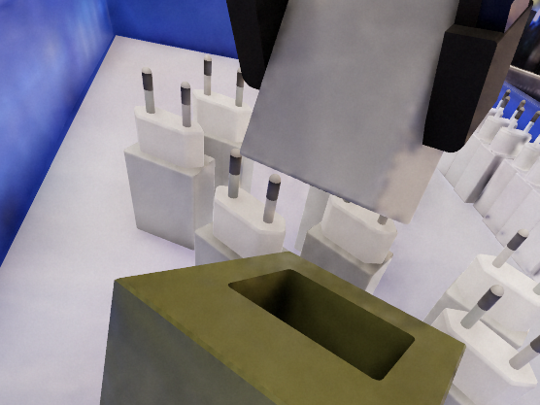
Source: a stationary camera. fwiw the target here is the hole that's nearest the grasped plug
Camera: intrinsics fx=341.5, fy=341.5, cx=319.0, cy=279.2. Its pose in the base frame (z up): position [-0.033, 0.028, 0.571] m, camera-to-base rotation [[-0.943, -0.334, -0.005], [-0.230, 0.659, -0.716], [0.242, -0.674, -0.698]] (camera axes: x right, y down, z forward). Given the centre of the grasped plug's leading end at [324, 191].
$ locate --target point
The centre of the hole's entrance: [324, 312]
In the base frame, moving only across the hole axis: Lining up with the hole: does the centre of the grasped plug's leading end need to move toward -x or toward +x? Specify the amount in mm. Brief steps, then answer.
Move to the right ≈ 9.7 mm, along [-1.00, -0.01, 0.00]
Move away from the viewer ≈ -4.2 mm, along [0.01, -0.92, -0.40]
x: 9.7 × -1.0 + -4.2 × 0.01 = -9.7 mm
Answer: 9.7 mm -x

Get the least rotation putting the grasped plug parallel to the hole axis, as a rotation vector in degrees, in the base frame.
[-6, 3, 1]

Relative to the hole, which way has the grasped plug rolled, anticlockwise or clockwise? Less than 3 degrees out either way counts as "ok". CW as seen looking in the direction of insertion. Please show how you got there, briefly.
Across its leading end, its midline runs from [268, 167] to [393, 220]
Matched to the hole, that would run from [264, 165] to [395, 221]
So it's rolled about 5° clockwise
Answer: Clockwise

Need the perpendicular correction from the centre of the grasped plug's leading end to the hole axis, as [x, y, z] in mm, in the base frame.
[-9.8, 3.8, 1.6]

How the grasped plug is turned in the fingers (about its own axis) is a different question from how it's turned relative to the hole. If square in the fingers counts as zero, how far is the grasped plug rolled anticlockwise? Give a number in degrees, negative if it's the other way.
-8

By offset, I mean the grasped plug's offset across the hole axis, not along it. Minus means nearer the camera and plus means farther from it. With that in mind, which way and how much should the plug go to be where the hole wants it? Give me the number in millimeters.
-4.2 mm

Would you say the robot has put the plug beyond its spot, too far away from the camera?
Yes

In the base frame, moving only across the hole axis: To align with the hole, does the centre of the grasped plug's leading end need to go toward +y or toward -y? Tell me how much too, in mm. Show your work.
Move to the right ≈ 9.7 mm, along [-1.00, -0.01, 0.00]
Move away from the viewer ≈ -4.2 mm, along [0.01, -0.92, -0.40]
y: 9.7 × -0.01 + -4.2 × -0.92 = 3.8 mm
Answer: 3.8 mm +y

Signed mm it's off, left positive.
9.7 mm

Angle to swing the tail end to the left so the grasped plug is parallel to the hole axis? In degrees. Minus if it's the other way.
+3

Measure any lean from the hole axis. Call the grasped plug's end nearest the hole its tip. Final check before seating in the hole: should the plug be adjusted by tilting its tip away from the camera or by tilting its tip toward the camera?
It should be adjusted by tilting its tip 6° away from the camera.

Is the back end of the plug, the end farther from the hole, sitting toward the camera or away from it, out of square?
Away from it
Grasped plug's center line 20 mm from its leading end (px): [359, 102]
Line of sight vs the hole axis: 65 degrees
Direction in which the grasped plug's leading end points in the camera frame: [-0.38, 0.89, 0.25]
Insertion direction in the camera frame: [-0.31, 0.88, 0.35]
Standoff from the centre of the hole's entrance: 26.9 mm
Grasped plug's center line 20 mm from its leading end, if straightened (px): [354, 97]
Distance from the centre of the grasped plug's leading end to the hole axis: 10.6 mm
